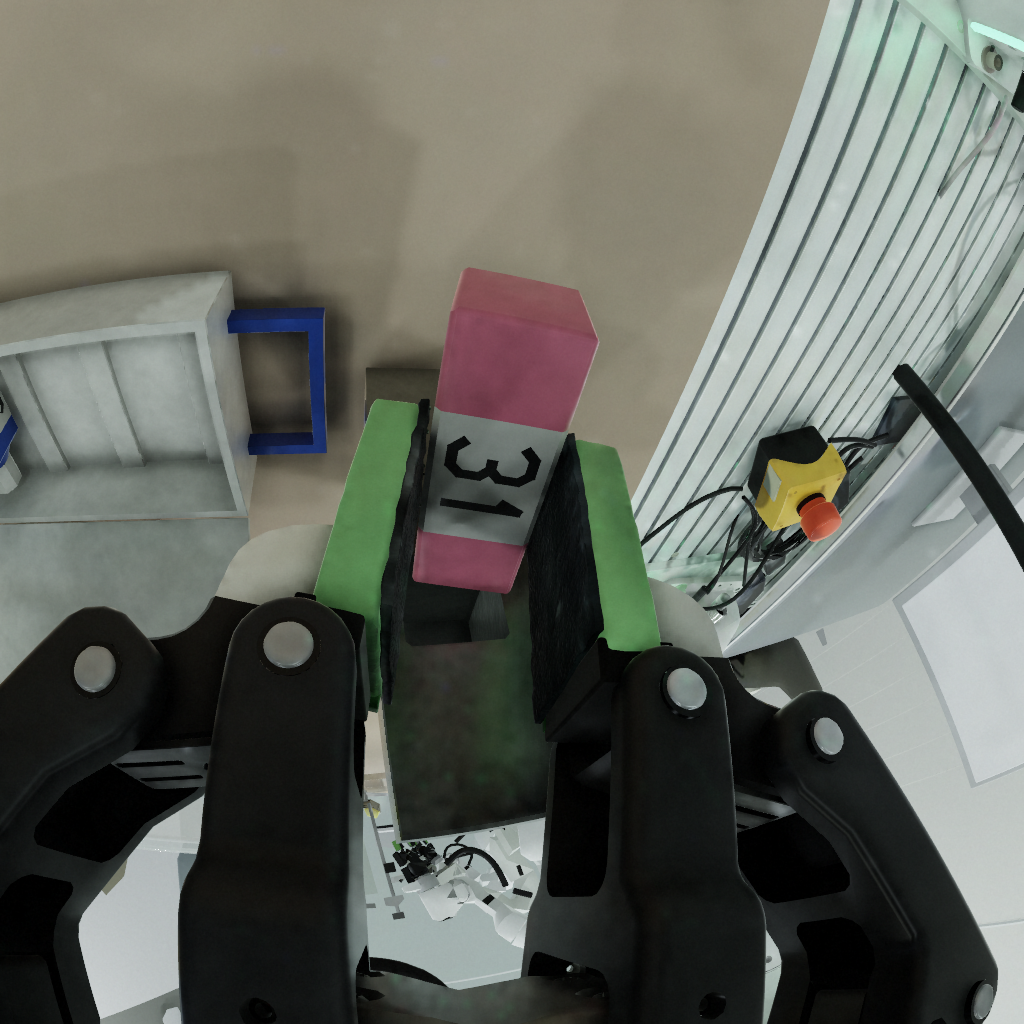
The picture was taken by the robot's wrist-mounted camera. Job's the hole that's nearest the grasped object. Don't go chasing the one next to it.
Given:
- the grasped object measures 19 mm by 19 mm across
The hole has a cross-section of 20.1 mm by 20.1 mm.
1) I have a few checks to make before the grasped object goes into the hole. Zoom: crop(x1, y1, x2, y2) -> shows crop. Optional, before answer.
crop(130, 190, 640, 700)
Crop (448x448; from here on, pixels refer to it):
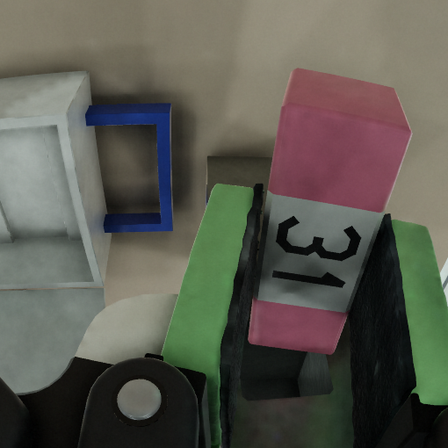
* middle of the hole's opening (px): [282, 356]
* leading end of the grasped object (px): [292, 319]
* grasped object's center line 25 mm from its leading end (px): [312, 235]
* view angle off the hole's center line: 30°
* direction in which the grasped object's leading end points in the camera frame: [-0.22, 0.70, 0.68]
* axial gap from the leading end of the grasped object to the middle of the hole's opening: 2.9 mm
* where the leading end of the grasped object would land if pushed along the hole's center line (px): [291, 326]
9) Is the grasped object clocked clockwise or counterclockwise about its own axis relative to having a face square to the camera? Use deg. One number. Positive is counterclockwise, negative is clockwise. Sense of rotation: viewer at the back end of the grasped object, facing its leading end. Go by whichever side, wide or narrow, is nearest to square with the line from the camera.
7
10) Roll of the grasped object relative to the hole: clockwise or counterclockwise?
clockwise
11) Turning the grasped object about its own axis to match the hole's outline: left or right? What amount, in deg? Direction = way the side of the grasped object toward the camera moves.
13° right
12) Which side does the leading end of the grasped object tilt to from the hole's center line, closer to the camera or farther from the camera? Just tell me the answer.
closer
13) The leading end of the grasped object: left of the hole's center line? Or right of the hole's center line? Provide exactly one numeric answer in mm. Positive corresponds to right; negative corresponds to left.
0.0
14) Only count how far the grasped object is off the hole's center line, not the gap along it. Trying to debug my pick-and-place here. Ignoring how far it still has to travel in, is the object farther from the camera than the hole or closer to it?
Farther
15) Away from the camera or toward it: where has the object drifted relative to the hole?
Away from it
